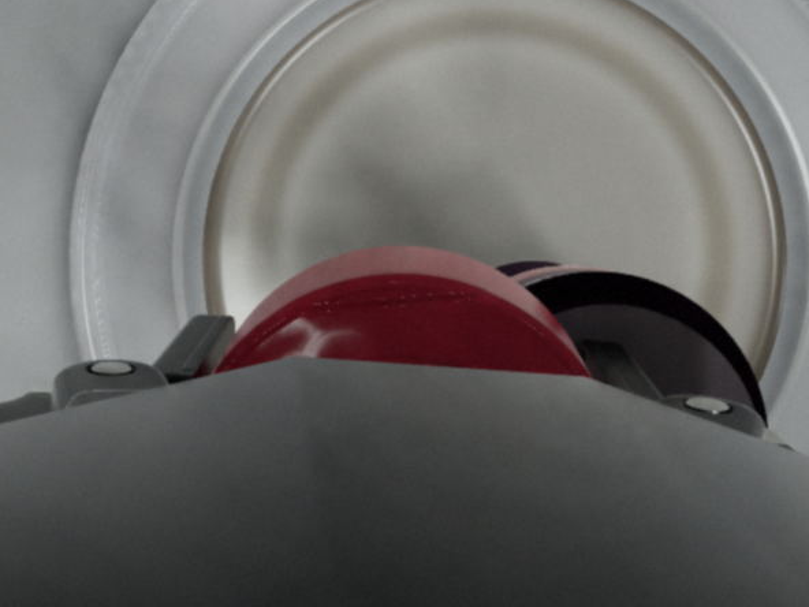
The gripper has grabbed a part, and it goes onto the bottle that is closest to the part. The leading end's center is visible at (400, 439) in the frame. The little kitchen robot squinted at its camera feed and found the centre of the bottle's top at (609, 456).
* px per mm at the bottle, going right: 7.3

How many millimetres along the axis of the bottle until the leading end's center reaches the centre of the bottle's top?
Can't tell exactly when looking along the axis: about 11 to 30 mm. A side view would settle it.
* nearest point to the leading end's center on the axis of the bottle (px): (629, 479)

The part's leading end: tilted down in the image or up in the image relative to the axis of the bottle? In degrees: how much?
7° up

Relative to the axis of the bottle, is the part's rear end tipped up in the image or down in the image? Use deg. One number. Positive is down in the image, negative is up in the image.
7

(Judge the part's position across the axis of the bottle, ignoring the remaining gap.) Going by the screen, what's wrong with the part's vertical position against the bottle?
It's high

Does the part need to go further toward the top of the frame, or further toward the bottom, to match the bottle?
Further toward the bottom
